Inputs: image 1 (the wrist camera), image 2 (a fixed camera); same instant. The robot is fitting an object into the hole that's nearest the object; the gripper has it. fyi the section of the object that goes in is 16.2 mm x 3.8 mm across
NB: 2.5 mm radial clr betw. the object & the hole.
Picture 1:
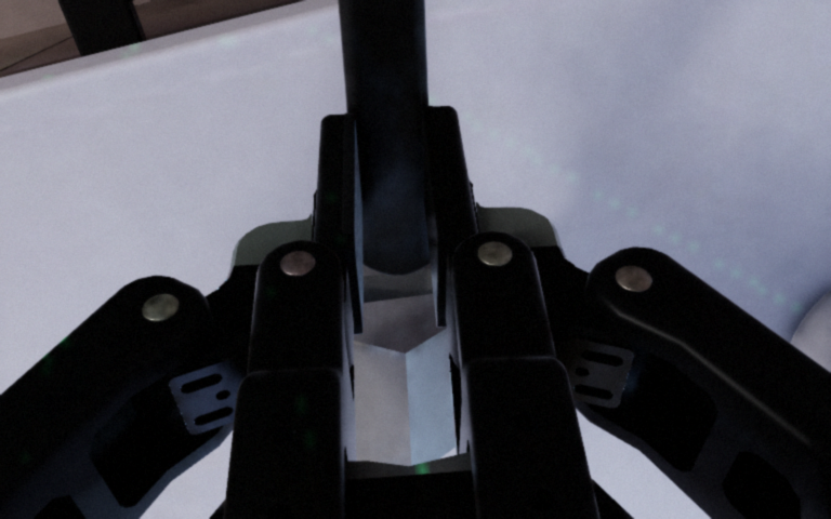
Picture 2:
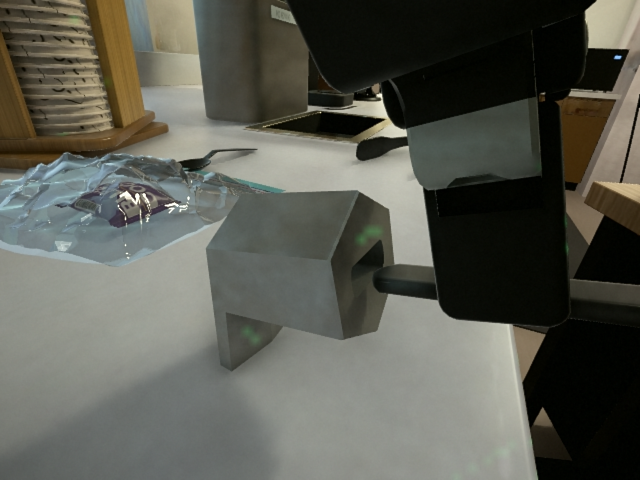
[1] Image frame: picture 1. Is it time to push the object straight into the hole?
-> Not yet. Roll the object 11 degrees anticlockwise, as seen from its back end. Then guide it straight in.

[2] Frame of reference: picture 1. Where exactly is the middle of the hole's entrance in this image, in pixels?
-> [390, 285]

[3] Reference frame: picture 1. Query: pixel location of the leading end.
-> [396, 272]

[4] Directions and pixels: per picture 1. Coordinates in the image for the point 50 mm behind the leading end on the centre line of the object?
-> [385, 57]

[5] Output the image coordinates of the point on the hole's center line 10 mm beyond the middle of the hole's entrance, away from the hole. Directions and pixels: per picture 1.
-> [388, 250]

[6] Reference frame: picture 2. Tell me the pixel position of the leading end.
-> [374, 275]

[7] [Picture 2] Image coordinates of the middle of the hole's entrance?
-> [369, 266]

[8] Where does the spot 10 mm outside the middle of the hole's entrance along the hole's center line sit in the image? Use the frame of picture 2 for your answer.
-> [405, 270]

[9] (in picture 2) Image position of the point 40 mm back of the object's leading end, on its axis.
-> [561, 296]

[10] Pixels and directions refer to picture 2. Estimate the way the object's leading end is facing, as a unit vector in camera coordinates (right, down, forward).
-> [-0.84, -0.04, 0.54]

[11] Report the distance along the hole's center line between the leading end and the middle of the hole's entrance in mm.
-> 2.2 mm

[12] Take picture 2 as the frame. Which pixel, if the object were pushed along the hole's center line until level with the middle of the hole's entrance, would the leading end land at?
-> [367, 274]

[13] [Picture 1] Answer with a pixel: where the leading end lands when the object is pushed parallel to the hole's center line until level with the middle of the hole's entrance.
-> [397, 280]

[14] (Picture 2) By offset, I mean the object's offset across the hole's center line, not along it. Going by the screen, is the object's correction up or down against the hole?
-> The correction is up on the screen.

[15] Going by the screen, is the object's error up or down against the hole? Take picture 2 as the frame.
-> The error is down on the screen.
